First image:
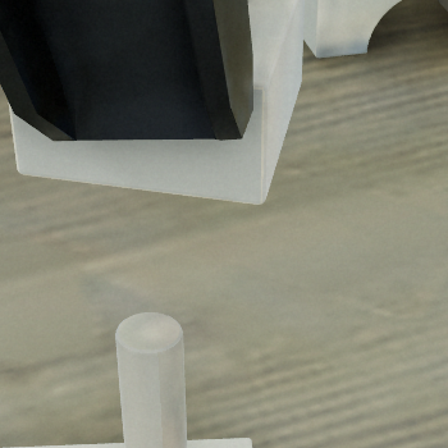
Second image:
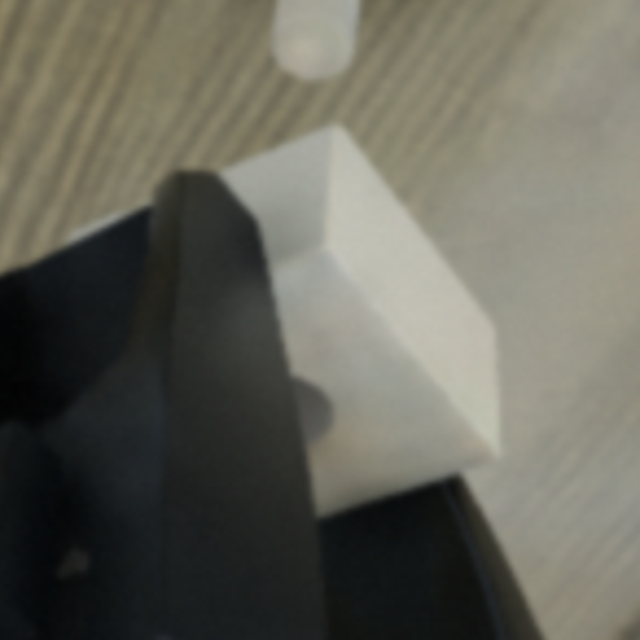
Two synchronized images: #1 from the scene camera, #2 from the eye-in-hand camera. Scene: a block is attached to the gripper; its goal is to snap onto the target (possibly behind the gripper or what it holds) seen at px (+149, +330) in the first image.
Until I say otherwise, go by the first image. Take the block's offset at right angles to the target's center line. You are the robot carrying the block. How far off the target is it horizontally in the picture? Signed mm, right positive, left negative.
+3.6 mm
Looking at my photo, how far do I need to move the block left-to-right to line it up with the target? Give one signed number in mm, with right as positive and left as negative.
-3.6 mm
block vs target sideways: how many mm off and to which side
3.6 mm, right
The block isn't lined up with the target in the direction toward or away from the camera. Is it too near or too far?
Too far
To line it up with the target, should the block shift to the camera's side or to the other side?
the camera's side
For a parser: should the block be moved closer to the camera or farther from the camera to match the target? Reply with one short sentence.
It should be moved closer to the camera.
